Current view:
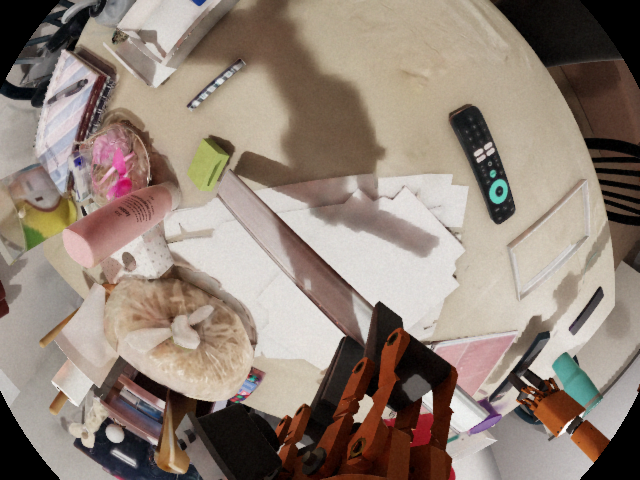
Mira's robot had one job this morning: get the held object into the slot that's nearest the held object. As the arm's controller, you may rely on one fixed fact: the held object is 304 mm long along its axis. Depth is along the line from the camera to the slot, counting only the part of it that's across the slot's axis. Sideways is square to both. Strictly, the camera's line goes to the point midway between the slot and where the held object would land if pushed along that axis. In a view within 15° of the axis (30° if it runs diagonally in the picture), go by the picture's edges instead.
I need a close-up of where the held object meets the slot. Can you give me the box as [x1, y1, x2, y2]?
[180, 140, 310, 270]
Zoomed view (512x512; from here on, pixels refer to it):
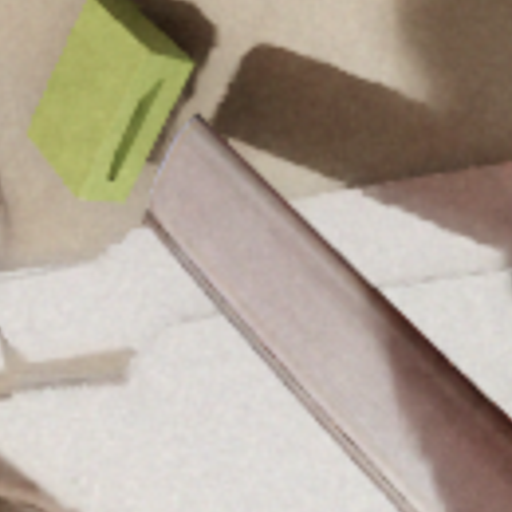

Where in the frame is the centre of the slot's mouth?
(132, 130)

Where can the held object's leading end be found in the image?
(166, 166)

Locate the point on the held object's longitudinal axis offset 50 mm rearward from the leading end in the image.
(274, 282)

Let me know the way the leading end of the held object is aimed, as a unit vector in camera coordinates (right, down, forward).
[-0.69, -0.64, 0.33]

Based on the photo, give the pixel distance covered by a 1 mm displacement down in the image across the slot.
3.6

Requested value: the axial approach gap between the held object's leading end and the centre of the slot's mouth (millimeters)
29.1 mm

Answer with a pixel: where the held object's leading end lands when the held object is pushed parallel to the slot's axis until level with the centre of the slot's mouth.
(115, 110)

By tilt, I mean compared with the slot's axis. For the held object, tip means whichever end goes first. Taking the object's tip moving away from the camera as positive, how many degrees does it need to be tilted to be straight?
-2°

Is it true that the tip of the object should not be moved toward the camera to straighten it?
No

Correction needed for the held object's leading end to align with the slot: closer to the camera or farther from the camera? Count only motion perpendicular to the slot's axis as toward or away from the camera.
Farther

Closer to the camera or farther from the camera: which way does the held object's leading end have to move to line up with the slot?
Farther
